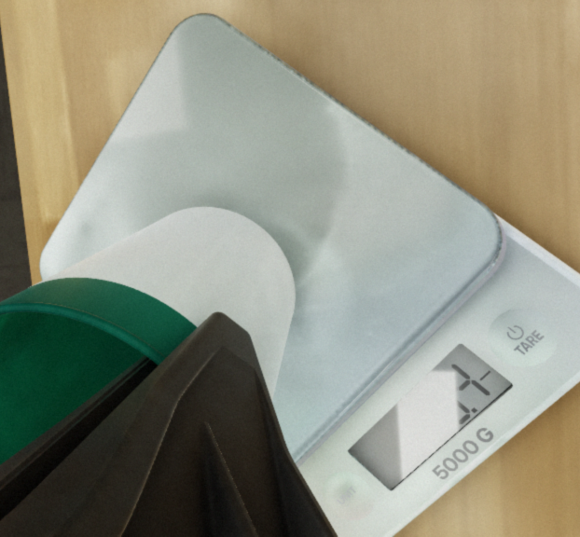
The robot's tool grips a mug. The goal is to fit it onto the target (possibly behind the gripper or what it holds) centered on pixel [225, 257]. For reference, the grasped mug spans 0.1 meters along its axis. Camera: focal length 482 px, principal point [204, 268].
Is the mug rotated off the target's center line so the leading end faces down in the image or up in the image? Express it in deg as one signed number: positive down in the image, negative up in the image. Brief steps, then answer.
Leading end at [211, 287]
50 mm back along its center line: [162, 350]
If it were straight, that would be at [149, 312]
The difference has a component of 40.6 px down in the image
At about 3.36 px/mm, that's 40.6 / 3.36 = 12.1 mm
Its tail end leans asin(12.1 / 50) = 14° that way, so its leading end points up in the image
Answer: -14

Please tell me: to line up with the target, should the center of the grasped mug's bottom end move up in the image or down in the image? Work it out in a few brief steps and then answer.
Leading end at [211, 287], target at [225, 257]
Gap along the axis ≈ 14.3 mm
Pushed straight on, it lands at [224, 282]
Its miss has a component of 23.2 px down in the image
Scale that way ≈ 2.4 px/mm
Offset = 23.2 / 2.4 = 9.7 mm
Answer: up

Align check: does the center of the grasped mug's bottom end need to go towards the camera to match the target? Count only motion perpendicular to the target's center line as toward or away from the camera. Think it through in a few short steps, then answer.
Leading end at [211, 287], target at [225, 257]
Gap along the axis ≈ 14.3 mm
Pushed straight on, it lands at [224, 282]
Its miss has a component of 9.3 px away from the camera
Scale that way ≈ 2.23 px/mm
Offset = 9.3 / 2.23 = 4.2 mm
Answer: yes
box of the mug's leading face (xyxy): [135, 206, 295, 360]
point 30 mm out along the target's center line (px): [197, 265]
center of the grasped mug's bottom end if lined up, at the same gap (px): [213, 261]
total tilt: 14°
